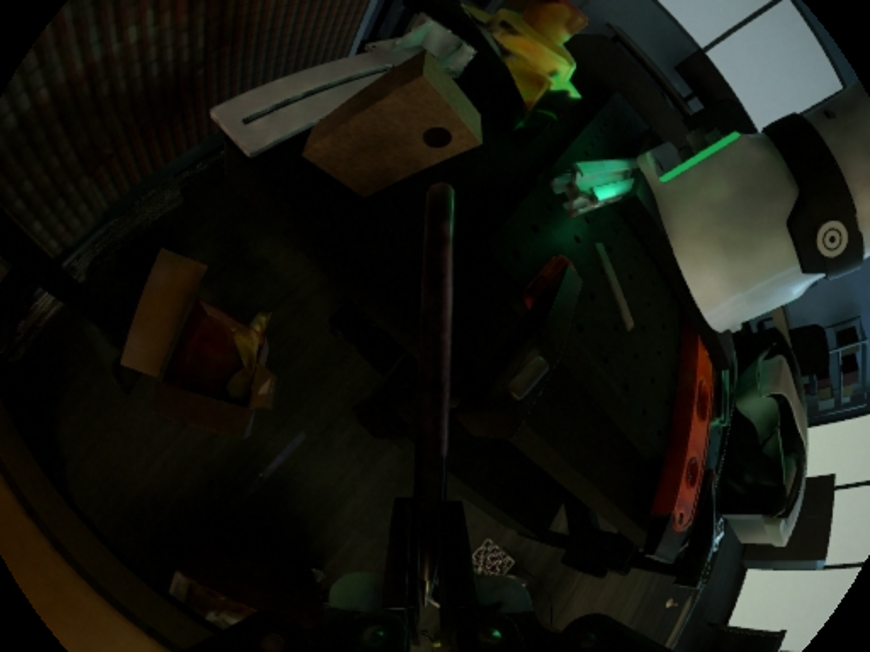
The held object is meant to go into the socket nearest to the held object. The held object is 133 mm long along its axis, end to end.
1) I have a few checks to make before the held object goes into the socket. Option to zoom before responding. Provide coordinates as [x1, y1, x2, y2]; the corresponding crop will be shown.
[390, 90, 560, 260]
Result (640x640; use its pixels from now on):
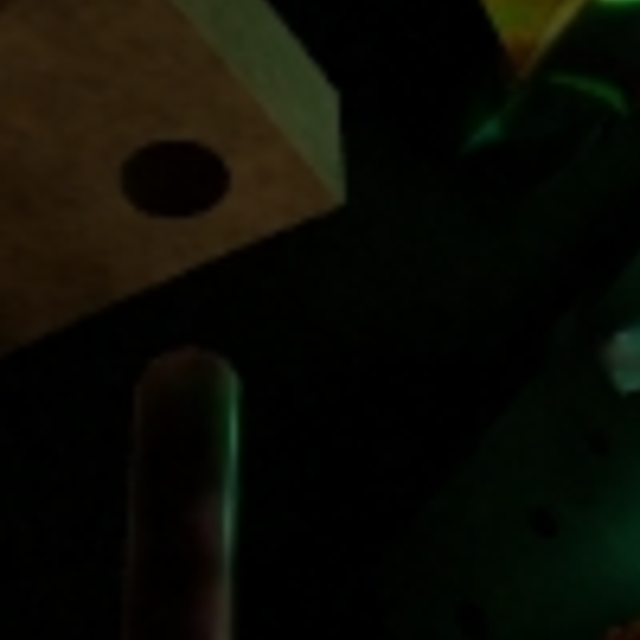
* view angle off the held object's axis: 55°
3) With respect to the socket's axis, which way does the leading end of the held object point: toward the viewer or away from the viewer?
toward
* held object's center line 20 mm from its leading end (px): (182, 573)
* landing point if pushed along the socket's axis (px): (197, 204)
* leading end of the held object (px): (189, 370)
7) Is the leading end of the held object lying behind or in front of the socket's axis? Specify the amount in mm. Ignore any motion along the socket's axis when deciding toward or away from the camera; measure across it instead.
behind, 3 mm
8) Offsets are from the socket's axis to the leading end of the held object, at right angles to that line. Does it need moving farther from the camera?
No.
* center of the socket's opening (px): (174, 180)
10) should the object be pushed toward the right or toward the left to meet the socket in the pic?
toward the left
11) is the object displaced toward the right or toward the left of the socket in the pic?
toward the right
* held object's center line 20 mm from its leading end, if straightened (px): (180, 560)
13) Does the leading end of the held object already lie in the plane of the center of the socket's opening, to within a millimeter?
no
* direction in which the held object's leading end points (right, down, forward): [0.04, -0.98, 0.19]
